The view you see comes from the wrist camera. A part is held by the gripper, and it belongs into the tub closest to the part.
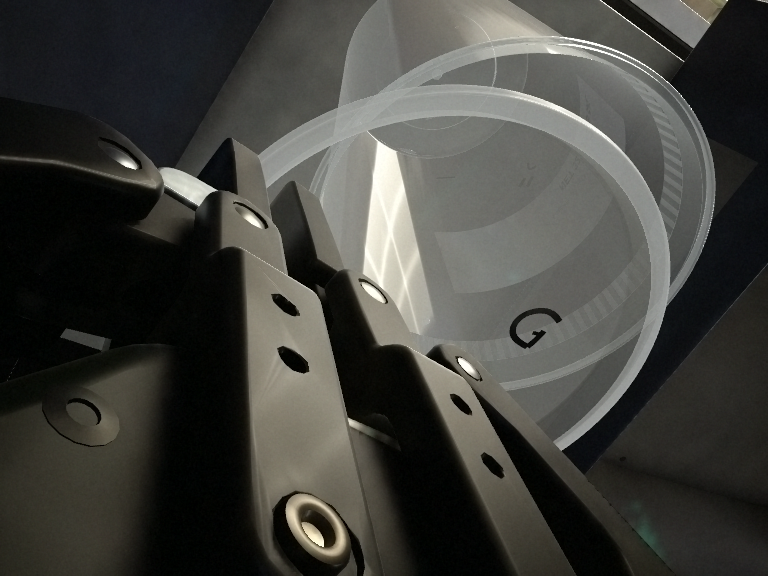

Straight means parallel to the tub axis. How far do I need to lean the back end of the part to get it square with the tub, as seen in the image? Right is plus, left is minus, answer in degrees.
-5°
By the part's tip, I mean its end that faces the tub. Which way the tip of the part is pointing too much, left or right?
It points too much to the left.
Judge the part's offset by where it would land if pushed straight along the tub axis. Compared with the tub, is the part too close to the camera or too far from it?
Too close
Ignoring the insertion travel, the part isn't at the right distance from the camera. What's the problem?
It's too close to the camera.
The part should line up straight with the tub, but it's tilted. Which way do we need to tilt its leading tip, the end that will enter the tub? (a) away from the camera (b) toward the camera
b
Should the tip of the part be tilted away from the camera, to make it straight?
No
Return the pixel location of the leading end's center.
(425, 320)
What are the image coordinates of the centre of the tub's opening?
(508, 247)
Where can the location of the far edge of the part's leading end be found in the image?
(478, 453)
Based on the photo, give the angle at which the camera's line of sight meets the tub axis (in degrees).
38°
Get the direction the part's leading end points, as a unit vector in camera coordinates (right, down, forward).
[-0.15, -0.54, 0.83]
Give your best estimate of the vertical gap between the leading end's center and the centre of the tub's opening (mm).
31.4 mm
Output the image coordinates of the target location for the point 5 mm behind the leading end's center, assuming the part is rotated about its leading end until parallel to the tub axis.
(428, 333)
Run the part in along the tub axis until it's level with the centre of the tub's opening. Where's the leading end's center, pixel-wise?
(409, 247)
